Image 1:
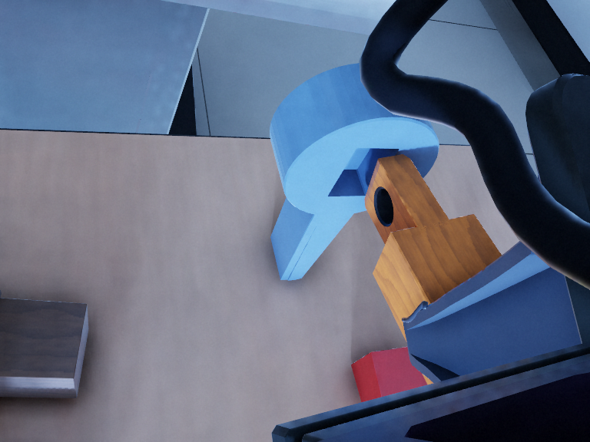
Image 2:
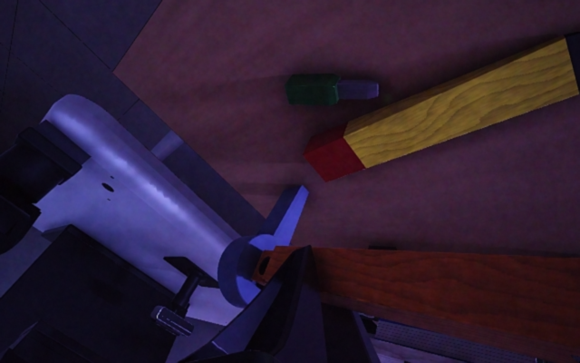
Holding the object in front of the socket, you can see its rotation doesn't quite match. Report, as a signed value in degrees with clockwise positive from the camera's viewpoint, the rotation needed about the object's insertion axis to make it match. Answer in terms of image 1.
+9 degrees
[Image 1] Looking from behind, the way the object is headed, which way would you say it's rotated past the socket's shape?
Counterclockwise.
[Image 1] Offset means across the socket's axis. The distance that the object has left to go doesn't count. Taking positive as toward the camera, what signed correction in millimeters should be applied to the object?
+3.1 mm
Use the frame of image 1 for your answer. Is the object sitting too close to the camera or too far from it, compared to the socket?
Too far
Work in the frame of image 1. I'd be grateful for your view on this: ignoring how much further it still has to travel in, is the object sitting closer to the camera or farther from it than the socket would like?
farther
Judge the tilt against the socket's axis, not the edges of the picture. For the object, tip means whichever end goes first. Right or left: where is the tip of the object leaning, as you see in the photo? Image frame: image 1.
left
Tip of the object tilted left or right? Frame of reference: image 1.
Left
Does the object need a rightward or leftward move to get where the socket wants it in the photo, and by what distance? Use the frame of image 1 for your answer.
Leftward, 5.6 mm
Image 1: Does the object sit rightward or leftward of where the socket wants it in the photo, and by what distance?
Rightward, 5.6 mm
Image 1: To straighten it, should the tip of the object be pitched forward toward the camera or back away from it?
The tip should be pitched forward toward the camera.
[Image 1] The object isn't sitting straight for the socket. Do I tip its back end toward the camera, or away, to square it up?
Away
